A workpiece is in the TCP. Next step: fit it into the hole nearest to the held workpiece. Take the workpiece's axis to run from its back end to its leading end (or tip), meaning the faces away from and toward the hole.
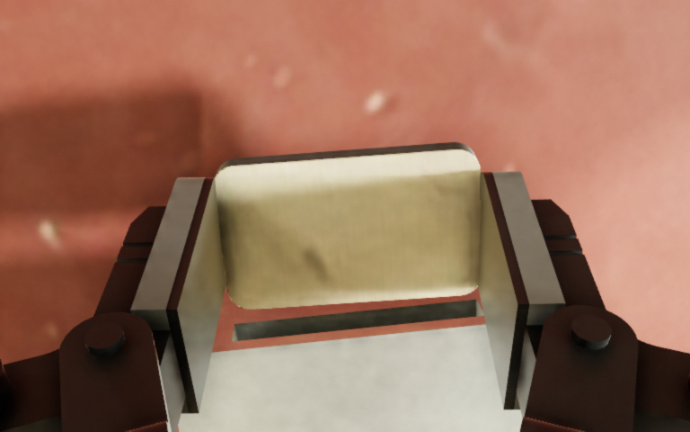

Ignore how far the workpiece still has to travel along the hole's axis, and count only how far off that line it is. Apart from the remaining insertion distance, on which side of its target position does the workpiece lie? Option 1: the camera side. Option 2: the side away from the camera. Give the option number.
1
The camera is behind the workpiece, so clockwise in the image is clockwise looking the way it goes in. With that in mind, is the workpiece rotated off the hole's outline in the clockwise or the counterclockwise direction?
It's rotated off in the clockwise direction.
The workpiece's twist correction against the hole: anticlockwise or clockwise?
The twist correction is anticlockwise.
